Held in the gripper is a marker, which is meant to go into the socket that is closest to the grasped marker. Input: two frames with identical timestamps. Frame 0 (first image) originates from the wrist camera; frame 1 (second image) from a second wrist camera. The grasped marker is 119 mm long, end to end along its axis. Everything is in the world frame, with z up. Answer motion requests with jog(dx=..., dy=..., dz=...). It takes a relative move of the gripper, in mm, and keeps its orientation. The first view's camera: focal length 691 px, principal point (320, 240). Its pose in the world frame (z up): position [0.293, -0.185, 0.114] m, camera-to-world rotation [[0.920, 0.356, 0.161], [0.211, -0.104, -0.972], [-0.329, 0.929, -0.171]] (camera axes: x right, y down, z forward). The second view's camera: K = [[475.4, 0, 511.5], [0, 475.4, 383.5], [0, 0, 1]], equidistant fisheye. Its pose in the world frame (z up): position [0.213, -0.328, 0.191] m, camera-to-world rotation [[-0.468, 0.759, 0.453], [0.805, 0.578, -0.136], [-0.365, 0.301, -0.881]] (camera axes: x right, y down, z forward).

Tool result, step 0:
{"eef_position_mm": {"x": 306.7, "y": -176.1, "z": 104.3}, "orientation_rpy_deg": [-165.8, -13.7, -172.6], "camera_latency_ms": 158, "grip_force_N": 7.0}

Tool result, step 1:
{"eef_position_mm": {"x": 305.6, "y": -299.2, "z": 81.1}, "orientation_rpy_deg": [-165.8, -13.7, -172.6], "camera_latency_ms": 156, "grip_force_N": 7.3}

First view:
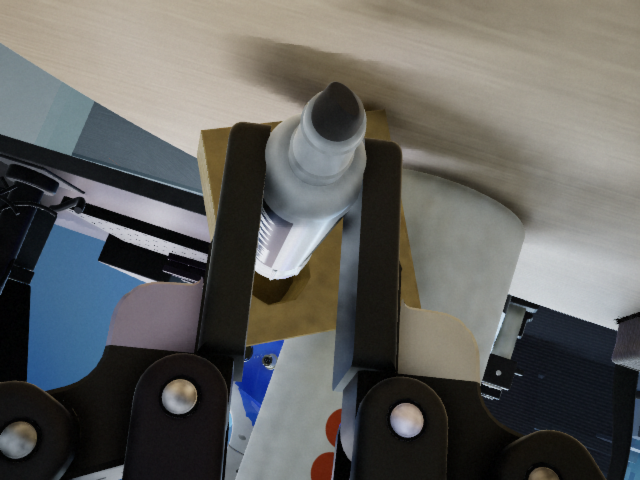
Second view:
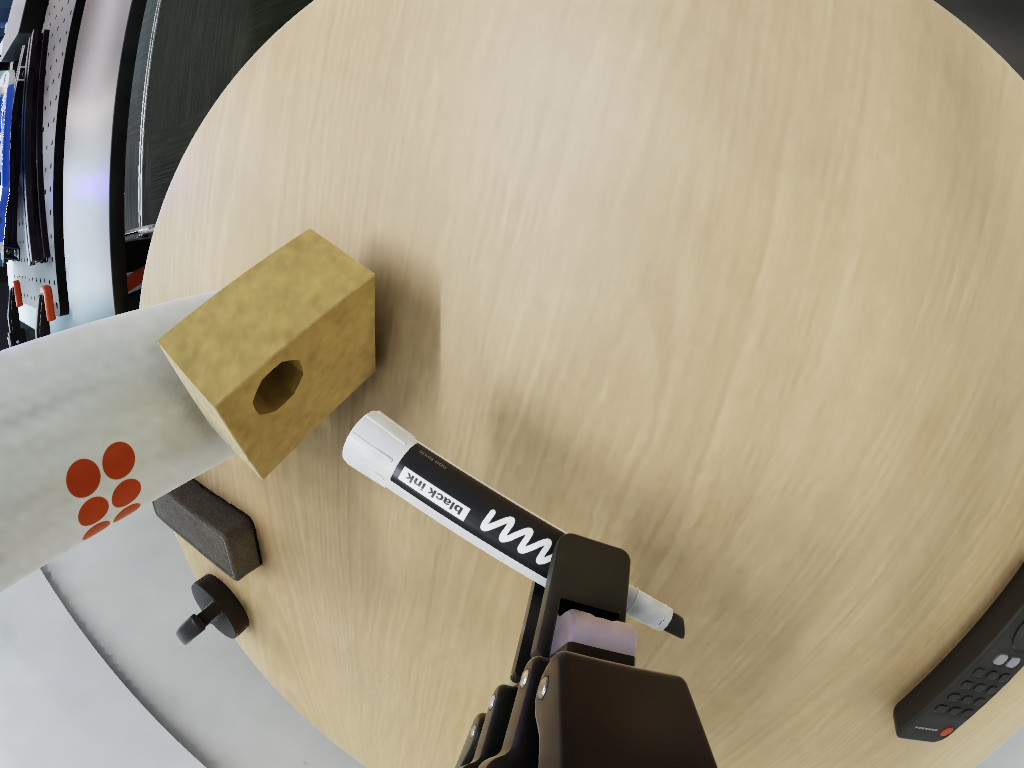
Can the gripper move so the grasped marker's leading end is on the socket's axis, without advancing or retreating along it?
jog(dx=6.2, dy=0.0, dz=2.5)
